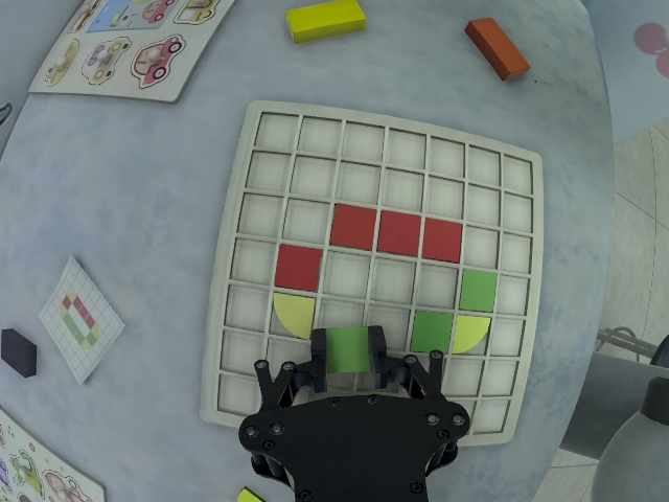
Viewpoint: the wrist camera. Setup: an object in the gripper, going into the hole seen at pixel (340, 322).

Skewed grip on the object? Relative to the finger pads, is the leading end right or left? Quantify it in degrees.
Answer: Can't tell exactly from this view: probably between 13 degrees left and 25 degrees right. A closer look or another angle would help.
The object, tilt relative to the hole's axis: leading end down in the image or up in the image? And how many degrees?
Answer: Unclear from this view: somewhere between 2 degrees up and 40 degrees down. I'd look again from closer, or from another side.
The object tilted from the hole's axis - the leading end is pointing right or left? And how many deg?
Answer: Can't tell exactly from this view: somewhere between 28 degrees left and 12 degrees right. I'd look again from closer, or from another side.
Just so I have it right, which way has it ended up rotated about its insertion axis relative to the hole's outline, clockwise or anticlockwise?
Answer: Anticlockwise
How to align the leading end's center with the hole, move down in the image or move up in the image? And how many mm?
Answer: up, 14 mm
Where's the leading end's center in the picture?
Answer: [347, 349]
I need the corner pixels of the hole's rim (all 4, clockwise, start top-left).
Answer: [321, 298], [365, 303], [359, 346], [315, 341]
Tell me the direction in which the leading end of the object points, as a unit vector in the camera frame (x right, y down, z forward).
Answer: [0.01, 0.20, 0.98]
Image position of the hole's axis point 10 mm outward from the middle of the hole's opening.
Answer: [341, 325]
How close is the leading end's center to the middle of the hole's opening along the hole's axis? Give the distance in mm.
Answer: Hard to tell when looking along the axis: roughly 8 to 29 mm. A side view would help.
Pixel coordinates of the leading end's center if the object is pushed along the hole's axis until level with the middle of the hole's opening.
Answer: [346, 345]
